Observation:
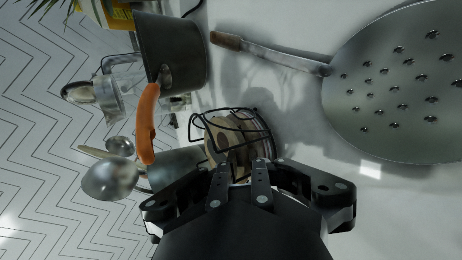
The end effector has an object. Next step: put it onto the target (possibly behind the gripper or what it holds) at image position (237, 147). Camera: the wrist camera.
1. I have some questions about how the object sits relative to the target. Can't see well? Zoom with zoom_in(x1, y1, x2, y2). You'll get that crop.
zoom_in(180, 110, 300, 230)
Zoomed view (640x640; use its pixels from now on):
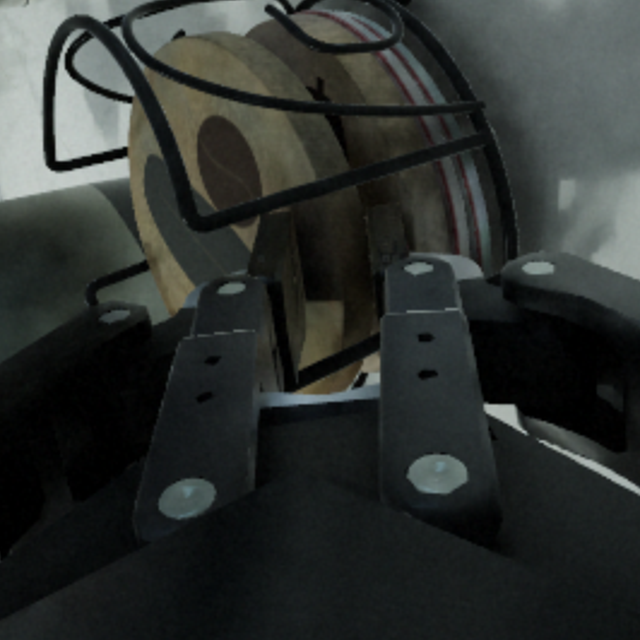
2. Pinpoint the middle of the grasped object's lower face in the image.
[246, 219]
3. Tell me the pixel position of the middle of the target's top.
[304, 197]
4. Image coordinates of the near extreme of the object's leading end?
[359, 182]
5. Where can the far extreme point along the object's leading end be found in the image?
[170, 244]
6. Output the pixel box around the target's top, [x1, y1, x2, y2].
[224, 19, 417, 373]
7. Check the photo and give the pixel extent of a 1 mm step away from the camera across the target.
1.6
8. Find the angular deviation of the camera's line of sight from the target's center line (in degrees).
64.5°
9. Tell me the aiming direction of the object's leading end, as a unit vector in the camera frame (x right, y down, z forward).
[0.81, -0.20, 0.56]
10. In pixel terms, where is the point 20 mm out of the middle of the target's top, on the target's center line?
[239, 219]
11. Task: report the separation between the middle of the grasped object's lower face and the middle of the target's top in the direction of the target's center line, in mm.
18.0 mm
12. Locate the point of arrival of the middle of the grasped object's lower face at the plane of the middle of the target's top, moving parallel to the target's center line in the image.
[305, 199]
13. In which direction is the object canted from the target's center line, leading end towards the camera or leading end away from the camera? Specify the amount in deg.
away, 9.0°
